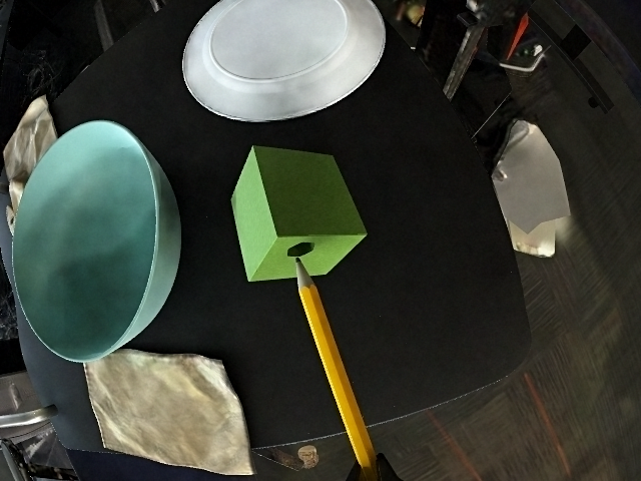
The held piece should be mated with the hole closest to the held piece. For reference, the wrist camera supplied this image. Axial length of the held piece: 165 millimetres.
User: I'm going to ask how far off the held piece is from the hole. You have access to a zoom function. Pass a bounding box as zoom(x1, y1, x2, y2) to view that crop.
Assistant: zoom(260, 230, 370, 340)
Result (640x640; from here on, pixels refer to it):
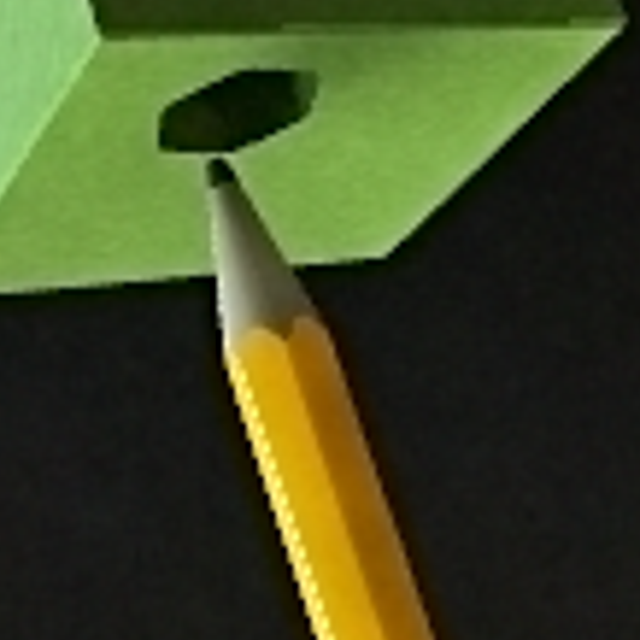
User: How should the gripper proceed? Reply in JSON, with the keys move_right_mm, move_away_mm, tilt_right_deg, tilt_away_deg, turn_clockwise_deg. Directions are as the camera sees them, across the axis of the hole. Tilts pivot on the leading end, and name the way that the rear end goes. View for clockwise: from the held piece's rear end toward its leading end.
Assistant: {"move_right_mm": 2.7, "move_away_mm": 2.4, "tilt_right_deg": -1, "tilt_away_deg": -6, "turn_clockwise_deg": 0}
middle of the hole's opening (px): [238, 112]
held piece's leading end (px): [214, 158]
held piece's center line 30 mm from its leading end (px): [343, 545]
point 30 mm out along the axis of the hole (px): [357, 481]
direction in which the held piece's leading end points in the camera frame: [-0.32, -0.89, 0.34]
